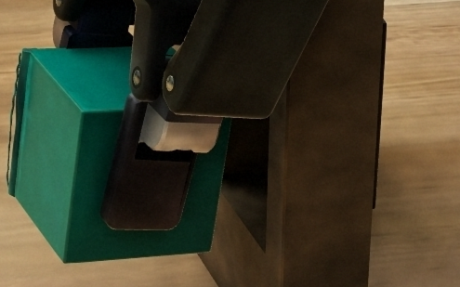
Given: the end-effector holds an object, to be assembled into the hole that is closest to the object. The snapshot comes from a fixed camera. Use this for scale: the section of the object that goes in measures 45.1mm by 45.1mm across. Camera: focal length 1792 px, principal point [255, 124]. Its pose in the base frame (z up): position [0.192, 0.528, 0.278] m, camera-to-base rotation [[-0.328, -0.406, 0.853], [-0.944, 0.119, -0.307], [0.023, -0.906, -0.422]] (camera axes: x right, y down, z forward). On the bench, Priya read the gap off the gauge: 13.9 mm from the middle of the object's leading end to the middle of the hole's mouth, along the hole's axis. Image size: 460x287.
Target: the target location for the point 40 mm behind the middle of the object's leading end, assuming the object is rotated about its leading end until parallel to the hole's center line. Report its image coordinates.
[52, 164]
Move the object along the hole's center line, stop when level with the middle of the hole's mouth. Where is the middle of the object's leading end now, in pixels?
[236, 140]
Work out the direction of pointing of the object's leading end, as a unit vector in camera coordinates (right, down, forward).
[0.89, -0.04, 0.45]
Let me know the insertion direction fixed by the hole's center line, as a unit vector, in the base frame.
[0.00, -1.00, 0.00]
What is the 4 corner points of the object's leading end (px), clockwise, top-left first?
[170, 43], [235, 105], [211, 253], [150, 183]
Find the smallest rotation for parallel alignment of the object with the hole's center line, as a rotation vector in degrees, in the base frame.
[-8, 0, -6]
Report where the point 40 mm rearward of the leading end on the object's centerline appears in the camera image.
[57, 153]
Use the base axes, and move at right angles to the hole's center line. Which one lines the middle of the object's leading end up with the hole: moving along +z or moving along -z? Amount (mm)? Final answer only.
+z, 0.4 mm
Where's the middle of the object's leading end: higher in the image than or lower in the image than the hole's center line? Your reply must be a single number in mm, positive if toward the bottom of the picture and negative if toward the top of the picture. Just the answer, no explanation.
-0.8
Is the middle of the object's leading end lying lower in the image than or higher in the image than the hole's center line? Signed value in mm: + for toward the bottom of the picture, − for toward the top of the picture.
-0.8
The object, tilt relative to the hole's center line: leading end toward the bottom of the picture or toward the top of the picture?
Down
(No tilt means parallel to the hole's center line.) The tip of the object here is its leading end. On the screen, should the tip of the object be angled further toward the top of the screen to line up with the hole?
Yes
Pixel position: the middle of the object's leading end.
[190, 146]
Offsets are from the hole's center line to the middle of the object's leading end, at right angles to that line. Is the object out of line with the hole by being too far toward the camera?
No
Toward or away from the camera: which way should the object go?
Toward the camera
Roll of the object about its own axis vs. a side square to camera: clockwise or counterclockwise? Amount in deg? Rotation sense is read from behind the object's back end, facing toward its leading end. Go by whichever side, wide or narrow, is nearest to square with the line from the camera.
Clockwise, 26 degrees
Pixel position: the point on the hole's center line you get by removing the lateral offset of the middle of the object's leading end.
[193, 148]
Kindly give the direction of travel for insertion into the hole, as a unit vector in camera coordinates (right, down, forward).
[0.94, -0.12, 0.31]
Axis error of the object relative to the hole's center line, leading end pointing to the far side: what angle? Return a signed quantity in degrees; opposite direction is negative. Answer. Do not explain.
9
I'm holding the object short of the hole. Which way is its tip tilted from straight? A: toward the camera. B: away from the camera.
B
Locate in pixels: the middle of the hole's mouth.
[239, 142]
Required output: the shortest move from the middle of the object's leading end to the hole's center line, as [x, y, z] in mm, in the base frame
[-2.6, 0.0, 0.4]
